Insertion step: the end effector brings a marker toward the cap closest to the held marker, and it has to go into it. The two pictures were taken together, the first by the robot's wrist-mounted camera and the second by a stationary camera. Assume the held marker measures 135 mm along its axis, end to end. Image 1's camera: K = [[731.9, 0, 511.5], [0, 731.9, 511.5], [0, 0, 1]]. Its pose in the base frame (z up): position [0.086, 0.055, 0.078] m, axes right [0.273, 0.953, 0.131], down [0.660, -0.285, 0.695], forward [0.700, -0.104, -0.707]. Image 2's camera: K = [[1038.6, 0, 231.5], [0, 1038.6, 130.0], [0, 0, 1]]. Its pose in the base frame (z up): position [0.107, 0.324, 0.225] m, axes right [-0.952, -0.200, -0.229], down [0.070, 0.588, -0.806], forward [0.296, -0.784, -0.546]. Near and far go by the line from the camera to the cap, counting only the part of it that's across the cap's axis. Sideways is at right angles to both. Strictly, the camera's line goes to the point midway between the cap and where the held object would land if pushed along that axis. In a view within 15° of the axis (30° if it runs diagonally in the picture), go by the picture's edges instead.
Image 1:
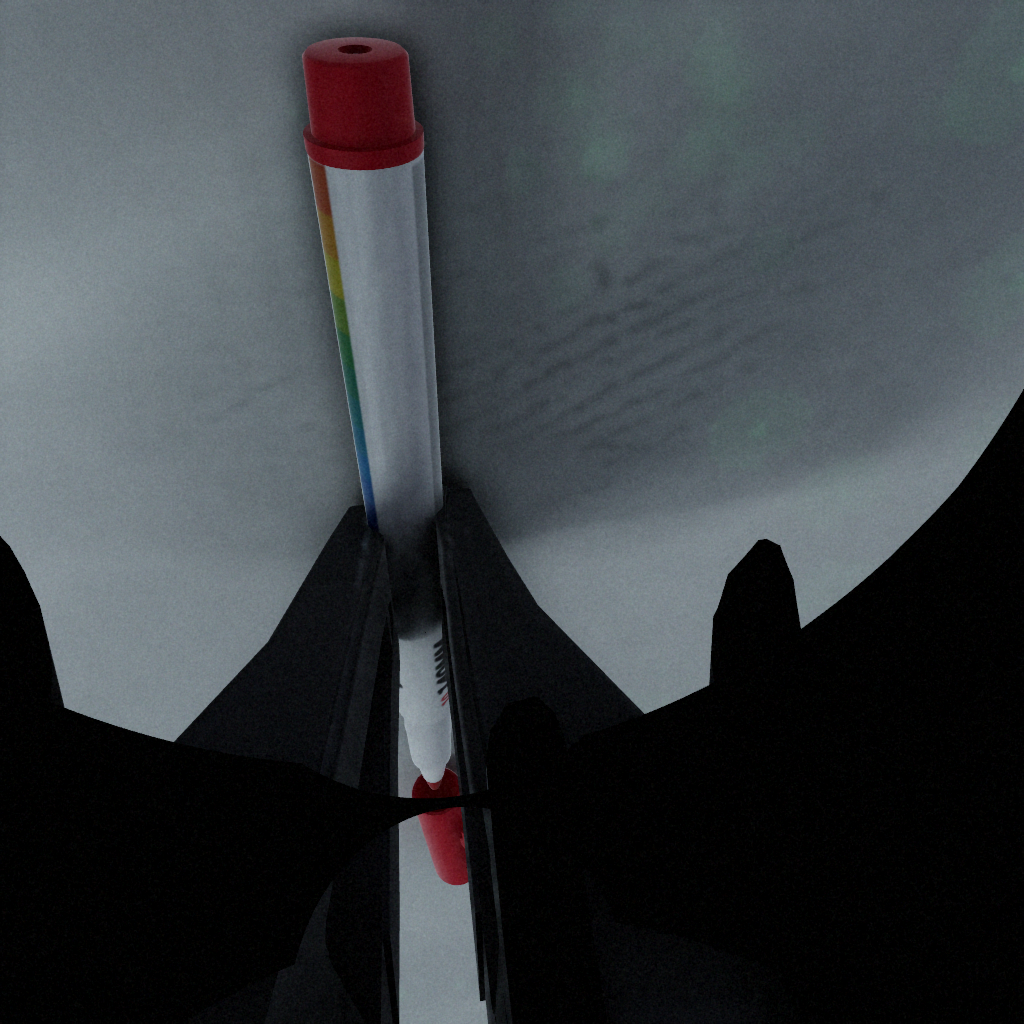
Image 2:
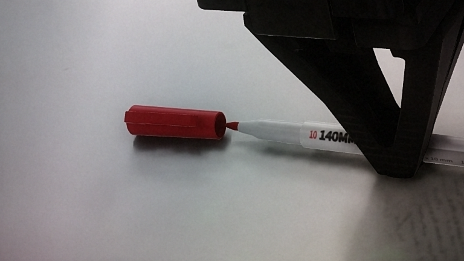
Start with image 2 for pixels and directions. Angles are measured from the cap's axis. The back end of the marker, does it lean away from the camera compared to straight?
No
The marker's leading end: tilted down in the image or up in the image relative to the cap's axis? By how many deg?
2.4 degrees up
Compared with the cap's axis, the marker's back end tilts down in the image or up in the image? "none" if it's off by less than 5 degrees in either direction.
none
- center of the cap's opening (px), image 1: (436, 790)
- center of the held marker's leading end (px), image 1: (434, 786)
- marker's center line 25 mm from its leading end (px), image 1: (428, 728)
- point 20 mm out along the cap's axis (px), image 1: (422, 745)
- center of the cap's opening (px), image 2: (220, 125)
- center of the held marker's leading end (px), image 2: (226, 125)
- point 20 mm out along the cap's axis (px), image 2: (266, 128)
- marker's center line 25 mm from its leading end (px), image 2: (282, 131)
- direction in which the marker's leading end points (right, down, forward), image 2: [-0.85, -0.10, 0.52]
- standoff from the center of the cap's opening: 2.6 mm
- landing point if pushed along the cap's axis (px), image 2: (220, 124)
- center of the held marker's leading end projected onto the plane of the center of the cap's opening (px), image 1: (436, 792)
